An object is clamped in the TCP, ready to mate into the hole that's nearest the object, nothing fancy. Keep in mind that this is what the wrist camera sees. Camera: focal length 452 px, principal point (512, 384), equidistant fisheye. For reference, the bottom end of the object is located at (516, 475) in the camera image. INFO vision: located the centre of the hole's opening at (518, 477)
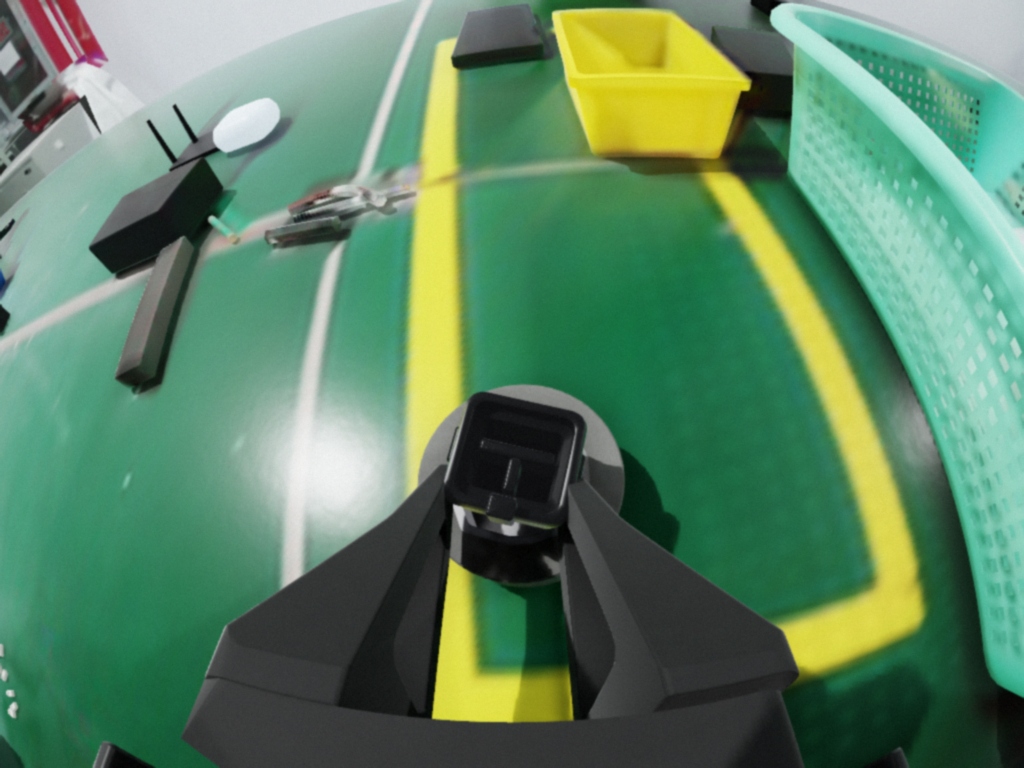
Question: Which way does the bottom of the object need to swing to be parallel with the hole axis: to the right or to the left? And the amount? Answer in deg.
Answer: right, 3°
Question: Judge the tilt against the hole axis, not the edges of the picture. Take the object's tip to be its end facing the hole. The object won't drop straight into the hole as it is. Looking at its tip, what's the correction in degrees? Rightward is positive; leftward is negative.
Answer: +3°
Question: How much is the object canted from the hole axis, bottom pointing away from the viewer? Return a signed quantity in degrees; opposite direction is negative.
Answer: 7
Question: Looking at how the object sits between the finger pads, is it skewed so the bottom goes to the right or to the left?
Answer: right
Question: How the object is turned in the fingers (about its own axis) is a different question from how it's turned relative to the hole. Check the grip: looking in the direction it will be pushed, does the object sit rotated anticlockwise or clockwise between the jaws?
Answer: It sits rotated clockwise between the jaws.
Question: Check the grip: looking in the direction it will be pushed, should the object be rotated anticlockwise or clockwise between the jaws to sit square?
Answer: It should be rotated anticlockwise between the jaws.
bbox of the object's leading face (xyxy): [457, 422, 573, 531]
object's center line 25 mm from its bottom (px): (515, 453)
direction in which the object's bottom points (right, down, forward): [0.02, 0.39, 0.92]
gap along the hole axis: 3.8 mm
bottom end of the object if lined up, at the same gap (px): (517, 473)
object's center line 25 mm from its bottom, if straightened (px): (505, 444)
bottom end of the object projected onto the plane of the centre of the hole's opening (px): (518, 479)
